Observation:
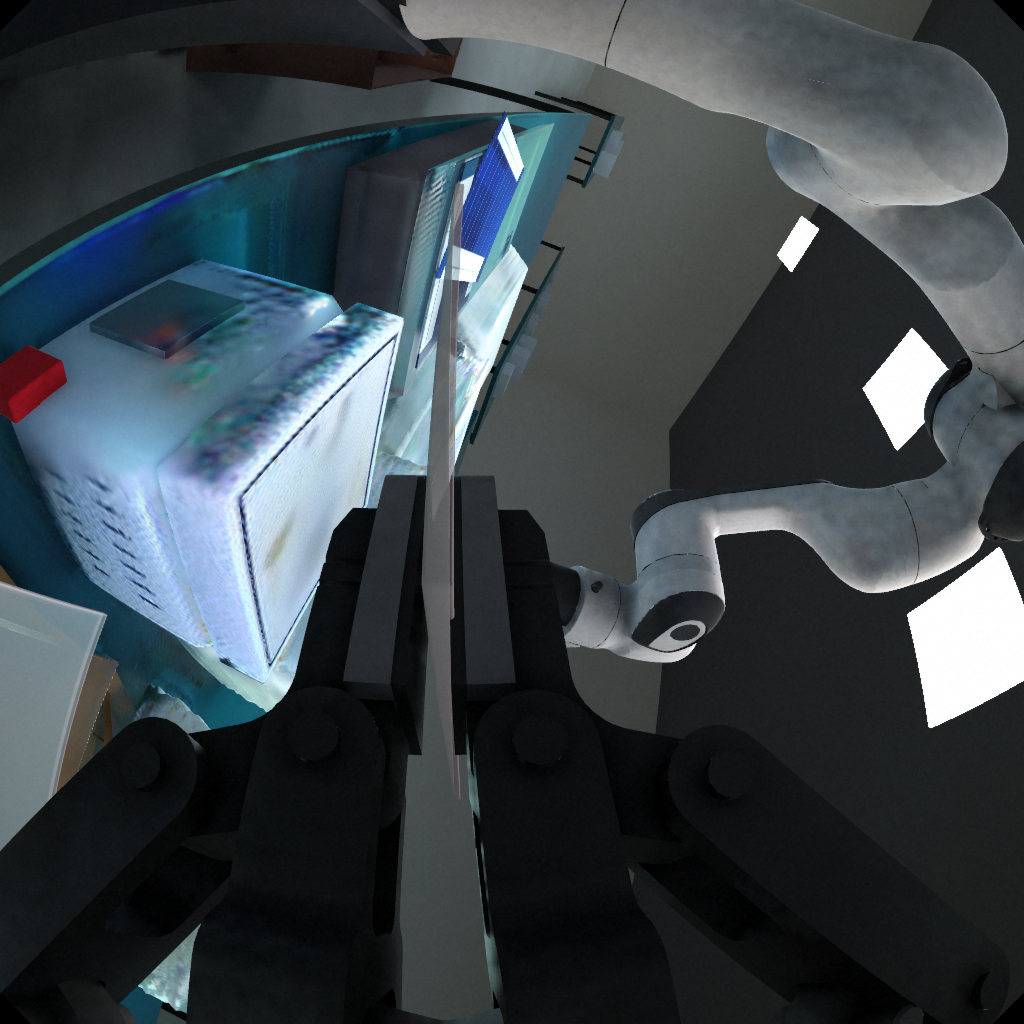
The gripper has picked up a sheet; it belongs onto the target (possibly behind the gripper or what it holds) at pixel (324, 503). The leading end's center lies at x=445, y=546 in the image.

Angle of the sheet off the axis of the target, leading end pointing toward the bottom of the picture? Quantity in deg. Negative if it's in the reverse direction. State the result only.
22
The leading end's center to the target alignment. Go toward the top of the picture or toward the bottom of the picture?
Down
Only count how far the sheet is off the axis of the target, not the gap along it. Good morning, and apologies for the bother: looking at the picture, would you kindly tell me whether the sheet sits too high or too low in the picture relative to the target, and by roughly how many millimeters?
Too high, by 2.7 mm
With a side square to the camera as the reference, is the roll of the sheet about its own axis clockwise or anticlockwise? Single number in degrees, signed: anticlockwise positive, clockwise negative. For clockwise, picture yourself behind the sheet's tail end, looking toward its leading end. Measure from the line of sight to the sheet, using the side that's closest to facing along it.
-35
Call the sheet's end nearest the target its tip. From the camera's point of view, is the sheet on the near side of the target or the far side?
The near side.
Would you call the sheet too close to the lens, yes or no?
Yes
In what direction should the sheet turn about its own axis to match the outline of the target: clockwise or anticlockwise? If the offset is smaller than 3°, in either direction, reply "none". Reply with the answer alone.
Clockwise
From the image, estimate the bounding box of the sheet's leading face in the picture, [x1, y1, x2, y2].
[421, 183, 455, 799]
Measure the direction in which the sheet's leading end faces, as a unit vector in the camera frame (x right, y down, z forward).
[-0.99, 0.00, -0.12]
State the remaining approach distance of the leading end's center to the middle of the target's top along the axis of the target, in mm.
56.6 mm
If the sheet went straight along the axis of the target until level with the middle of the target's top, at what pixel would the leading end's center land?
x=315, y=492
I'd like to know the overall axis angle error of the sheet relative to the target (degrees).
22°
